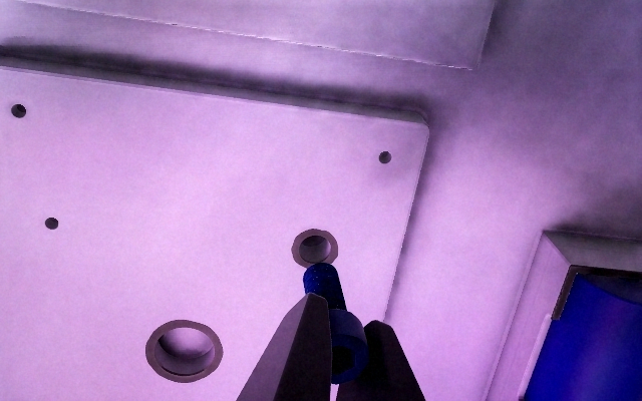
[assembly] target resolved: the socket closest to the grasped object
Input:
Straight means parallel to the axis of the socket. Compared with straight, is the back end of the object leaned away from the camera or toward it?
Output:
Away from the camera
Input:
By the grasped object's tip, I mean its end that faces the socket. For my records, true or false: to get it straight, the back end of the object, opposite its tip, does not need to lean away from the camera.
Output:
True
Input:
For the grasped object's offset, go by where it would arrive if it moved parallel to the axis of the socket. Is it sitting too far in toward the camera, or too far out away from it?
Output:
Too far in toward the camera
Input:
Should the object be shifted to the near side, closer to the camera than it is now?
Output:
No
